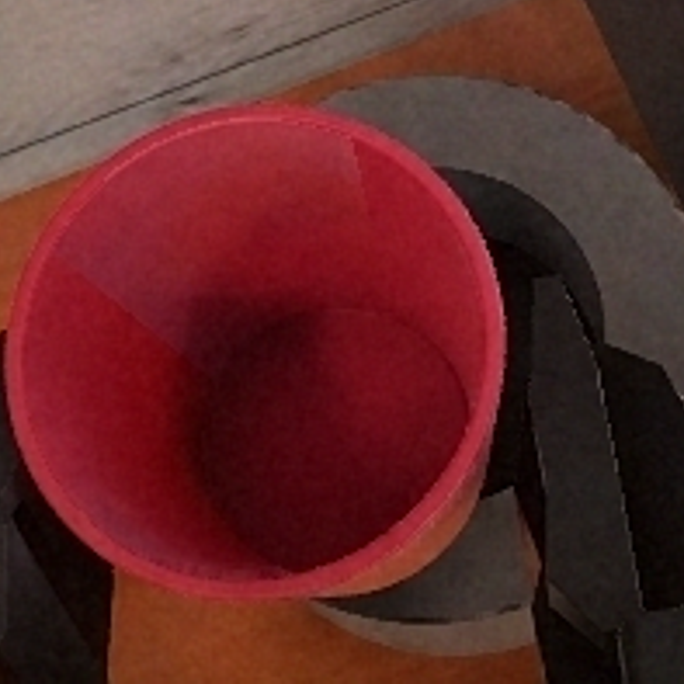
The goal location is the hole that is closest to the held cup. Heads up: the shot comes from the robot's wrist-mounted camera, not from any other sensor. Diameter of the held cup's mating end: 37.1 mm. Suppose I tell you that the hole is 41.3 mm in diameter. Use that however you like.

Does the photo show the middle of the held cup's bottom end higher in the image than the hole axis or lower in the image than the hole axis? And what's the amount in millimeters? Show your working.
Bottom at (339, 441), hole at (428, 331)
Gap along the axis ≈ 4.6 mm
Pushed straight in, it lands at (344, 449)
Its miss has a component of 116.2 px down in the image
Scale that way ≈ 8.42 px/mm
Offset = 116.2 / 8.42 = 13.8 mm
=> Lower, 13.8 mm
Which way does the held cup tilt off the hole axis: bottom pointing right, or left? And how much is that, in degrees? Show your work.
Bottom at (339, 441)
50 mm back along its center line: (260, 352)
If it were straight, that would be at (259, 320)
The difference has a component of 2.1 px right
At about 11.71 px/mm, that's 2.1 / 11.71 = 0.2 mm
Its rear end leans asin(0.2 / 50) = 0° that way
=> 0°
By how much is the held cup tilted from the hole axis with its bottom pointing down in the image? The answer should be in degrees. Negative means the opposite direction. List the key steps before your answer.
Bottom at (339, 441)
50 mm back along its center line: (260, 352)
If it were straight, that would be at (259, 320)
The difference has a component of 31.8 px down in the image
At about 11.5 px/mm, that's 31.8 / 11.5 = 2.8 mm
Its rear end leans asin(2.8 / 50) = 3° that way, so its bottom points up in the image
=> -3
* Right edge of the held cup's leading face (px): (490, 438)
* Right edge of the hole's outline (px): (605, 326)
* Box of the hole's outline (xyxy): [255, 167, 605, 507]
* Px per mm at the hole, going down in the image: 8.2
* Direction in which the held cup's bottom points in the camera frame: [0.10, 0.30, 0.95]
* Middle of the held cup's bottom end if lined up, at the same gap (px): (424, 320)
